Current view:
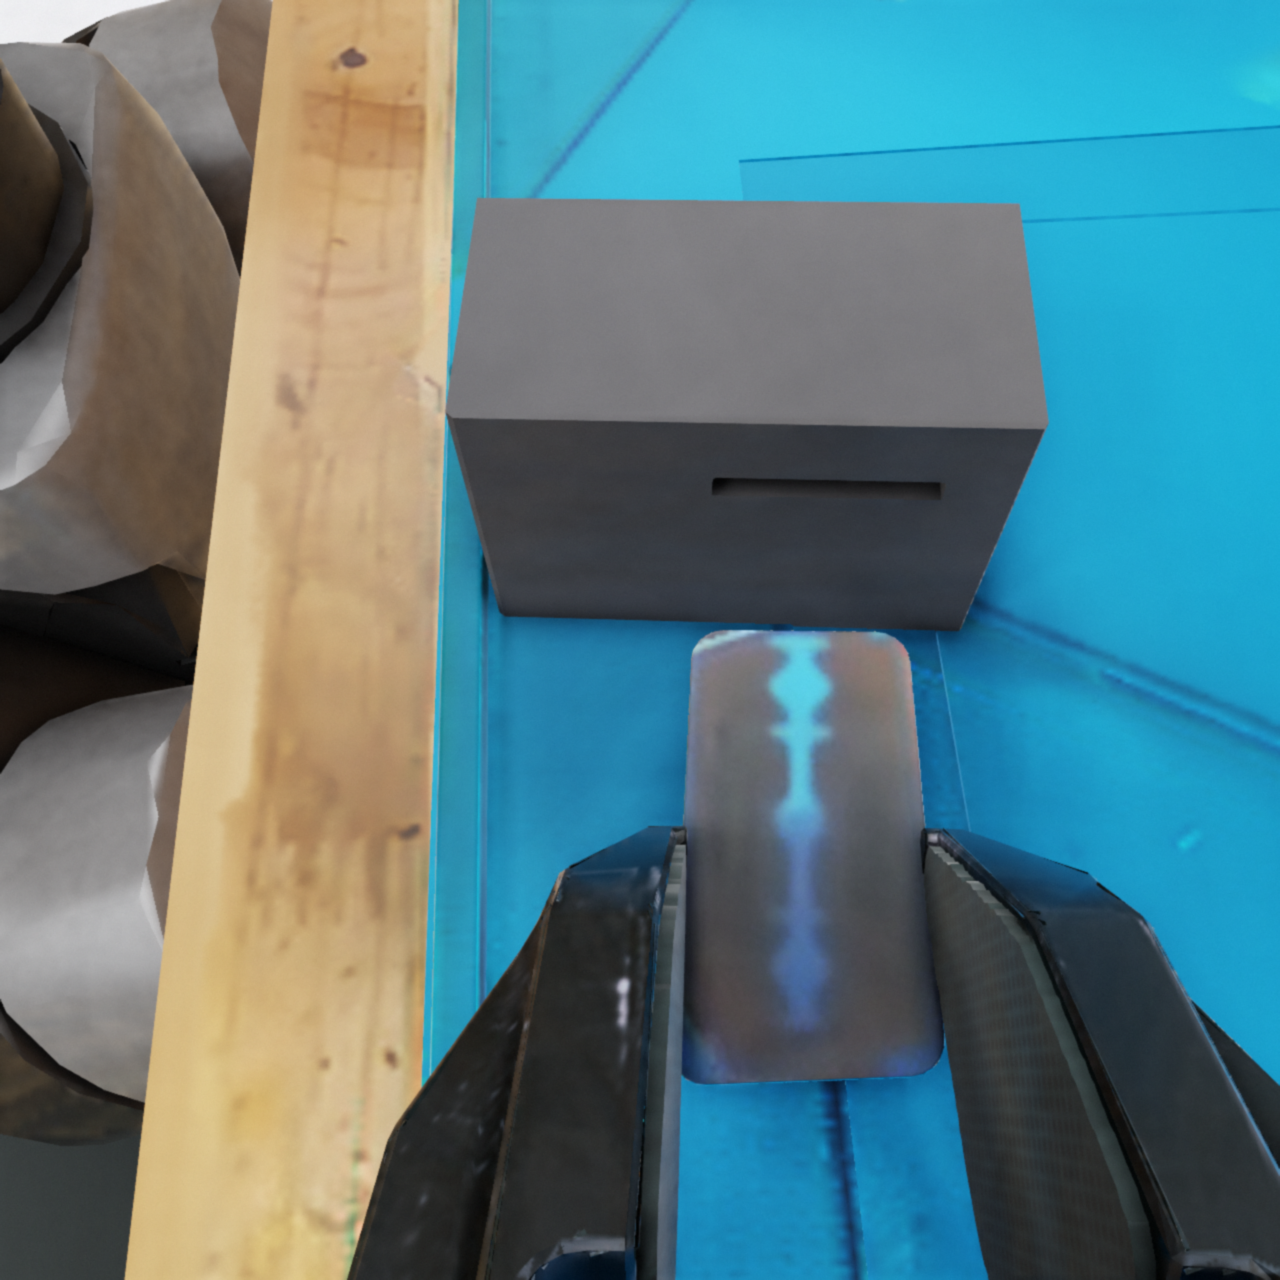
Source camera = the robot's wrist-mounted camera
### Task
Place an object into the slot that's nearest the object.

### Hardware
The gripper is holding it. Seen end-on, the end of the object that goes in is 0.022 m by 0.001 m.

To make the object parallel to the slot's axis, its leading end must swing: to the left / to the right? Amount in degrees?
Left, 1°
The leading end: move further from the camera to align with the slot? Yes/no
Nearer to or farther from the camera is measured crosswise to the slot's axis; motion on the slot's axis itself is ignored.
Yes
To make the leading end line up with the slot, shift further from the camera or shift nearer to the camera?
Further
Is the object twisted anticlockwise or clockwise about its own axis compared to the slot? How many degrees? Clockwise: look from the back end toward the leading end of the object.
Anticlockwise, 1°
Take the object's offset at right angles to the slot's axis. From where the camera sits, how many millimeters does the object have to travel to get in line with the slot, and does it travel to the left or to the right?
3.0 mm, to the right
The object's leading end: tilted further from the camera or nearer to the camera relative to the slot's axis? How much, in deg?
Nearer, 6°
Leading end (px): (800, 630)
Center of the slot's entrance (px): (827, 489)
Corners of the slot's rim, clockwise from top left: (712, 477), (947, 482), (941, 500), (711, 495)
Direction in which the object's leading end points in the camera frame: [0.04, -0.93, 0.37]
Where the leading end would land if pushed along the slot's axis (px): (797, 468)
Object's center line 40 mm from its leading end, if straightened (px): (807, 1070)
